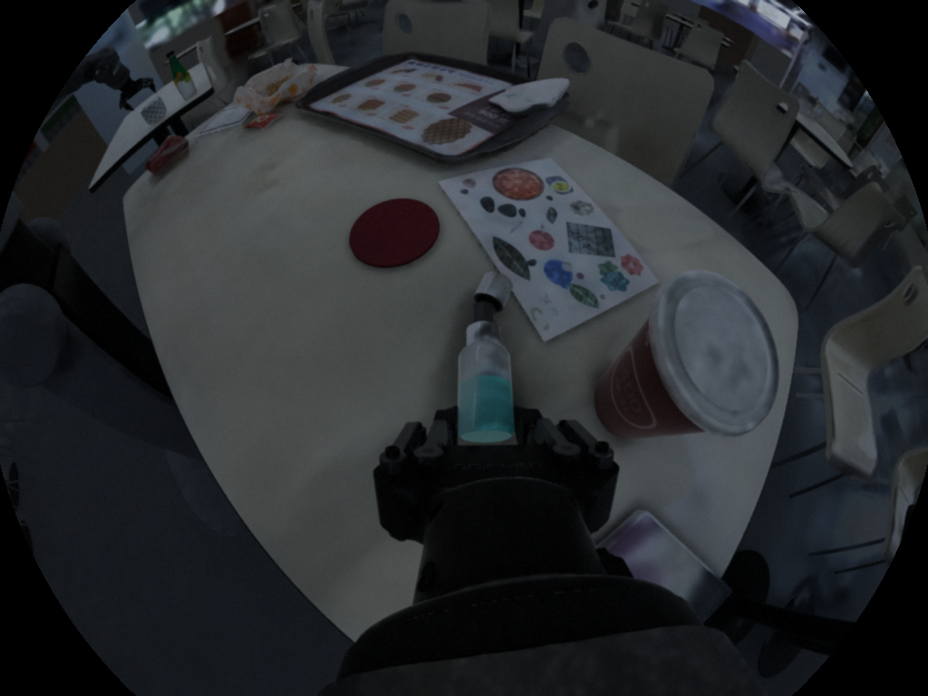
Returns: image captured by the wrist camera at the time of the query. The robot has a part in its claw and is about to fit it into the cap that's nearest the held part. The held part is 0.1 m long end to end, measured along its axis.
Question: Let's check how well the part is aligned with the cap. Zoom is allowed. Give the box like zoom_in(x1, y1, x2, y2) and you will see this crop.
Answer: zoom_in(400, 270, 520, 390)
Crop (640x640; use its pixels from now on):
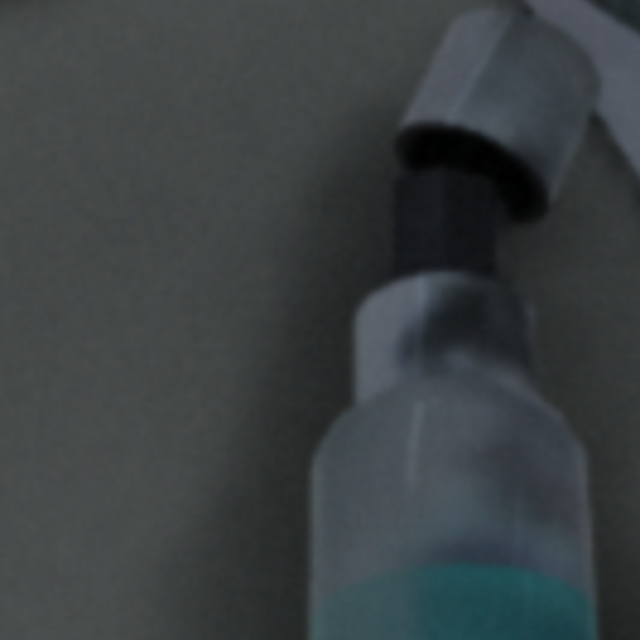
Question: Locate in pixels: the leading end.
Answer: (440, 207)
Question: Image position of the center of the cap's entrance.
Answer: (471, 175)
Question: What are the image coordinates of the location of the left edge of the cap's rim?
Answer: (405, 143)
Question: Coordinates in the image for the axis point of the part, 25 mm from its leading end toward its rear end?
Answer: (445, 355)
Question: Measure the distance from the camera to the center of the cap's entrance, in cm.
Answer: 25.9 cm
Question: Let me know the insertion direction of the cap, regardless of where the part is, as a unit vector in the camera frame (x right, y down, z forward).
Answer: [0.41, -0.85, 0.33]
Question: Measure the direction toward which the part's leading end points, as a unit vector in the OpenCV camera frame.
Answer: [0.00, -0.87, 0.49]
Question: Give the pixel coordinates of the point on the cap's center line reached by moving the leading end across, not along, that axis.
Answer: (452, 212)
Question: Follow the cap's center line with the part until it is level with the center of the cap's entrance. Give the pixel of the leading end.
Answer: (458, 170)
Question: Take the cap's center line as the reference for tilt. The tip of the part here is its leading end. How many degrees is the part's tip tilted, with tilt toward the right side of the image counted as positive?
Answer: -22°
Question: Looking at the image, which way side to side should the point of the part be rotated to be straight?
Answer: Right
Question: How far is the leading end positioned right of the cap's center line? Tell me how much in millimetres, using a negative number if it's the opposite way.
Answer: -1.9
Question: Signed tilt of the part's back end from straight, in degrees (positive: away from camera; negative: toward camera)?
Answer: -13°
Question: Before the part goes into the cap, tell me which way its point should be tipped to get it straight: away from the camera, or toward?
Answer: Toward
